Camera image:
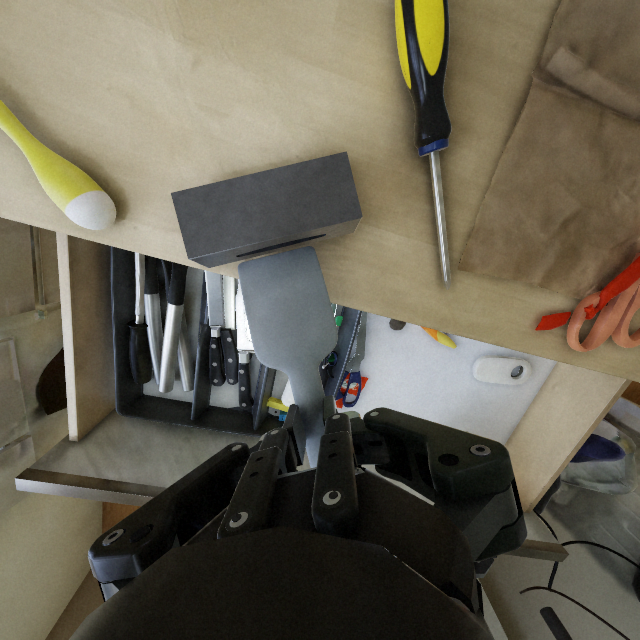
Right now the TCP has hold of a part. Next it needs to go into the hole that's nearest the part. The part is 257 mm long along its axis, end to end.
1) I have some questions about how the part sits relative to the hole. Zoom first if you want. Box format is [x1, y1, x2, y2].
[90, 210, 400, 520]
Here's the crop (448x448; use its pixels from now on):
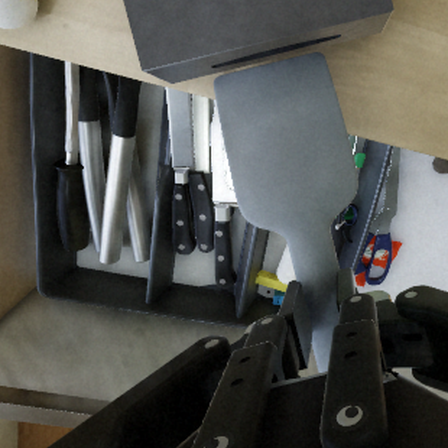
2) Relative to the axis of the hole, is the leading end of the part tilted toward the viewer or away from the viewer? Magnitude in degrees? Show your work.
If it were straight, the part would be seen about 75° from end-on
It's seen about 69° from end-on
Its rear end leans 75 - 69 = 6° toward the viewer, so its leading end points away from the viewer
=> Away, 6°
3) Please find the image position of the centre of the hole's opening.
(276, 51)
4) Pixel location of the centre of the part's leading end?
(267, 63)
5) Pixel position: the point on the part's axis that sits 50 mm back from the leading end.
(292, 165)
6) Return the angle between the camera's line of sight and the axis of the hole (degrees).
74°
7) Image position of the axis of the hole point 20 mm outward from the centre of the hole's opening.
(287, 94)
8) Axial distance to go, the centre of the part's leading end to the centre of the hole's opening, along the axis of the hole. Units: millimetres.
2.7 mm
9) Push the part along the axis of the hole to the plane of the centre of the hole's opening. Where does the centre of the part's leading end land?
(265, 58)
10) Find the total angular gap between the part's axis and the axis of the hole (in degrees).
6°
